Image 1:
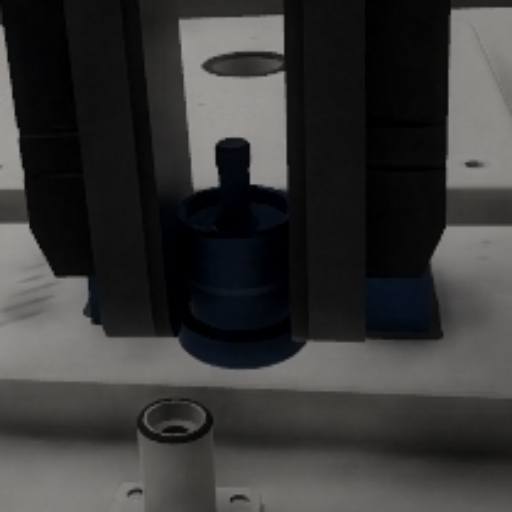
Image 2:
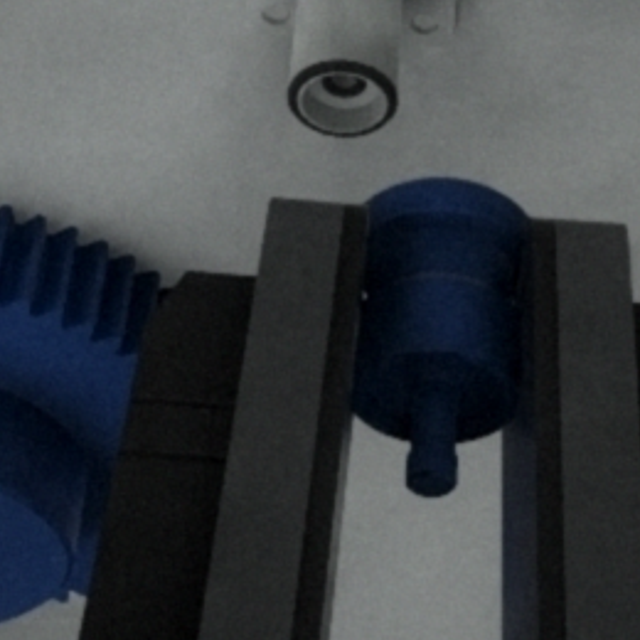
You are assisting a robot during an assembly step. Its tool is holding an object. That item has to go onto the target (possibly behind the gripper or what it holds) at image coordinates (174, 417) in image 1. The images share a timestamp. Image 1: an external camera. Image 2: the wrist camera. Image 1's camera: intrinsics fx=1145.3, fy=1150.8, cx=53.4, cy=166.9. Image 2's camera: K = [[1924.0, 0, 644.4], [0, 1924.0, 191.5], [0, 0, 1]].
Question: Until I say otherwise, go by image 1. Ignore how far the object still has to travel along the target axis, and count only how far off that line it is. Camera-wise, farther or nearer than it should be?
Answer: Nearer
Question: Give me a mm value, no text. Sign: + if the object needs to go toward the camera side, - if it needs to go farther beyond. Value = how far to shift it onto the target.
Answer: -2.2
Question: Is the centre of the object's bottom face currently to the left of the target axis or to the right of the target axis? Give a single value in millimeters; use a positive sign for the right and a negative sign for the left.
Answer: 7.8
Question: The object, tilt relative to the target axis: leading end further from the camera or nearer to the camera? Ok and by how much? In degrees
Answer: further, 1°
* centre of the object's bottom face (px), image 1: (243, 336)
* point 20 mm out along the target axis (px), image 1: (164, 253)
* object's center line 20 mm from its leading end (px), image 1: (233, 158)
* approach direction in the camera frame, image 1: [0.09, 0.93, 0.36]
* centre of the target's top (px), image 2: (342, 103)
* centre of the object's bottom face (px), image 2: (443, 232)
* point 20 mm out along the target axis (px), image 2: (327, 312)
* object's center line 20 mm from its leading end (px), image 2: (431, 466)
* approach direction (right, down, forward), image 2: [-0.05, -0.76, 0.65]
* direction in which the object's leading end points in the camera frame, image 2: [-0.03, -0.77, 0.63]
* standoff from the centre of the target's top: 11.2 mm
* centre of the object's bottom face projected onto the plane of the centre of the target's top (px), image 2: (446, 120)
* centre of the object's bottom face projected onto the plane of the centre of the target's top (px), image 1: (246, 427)
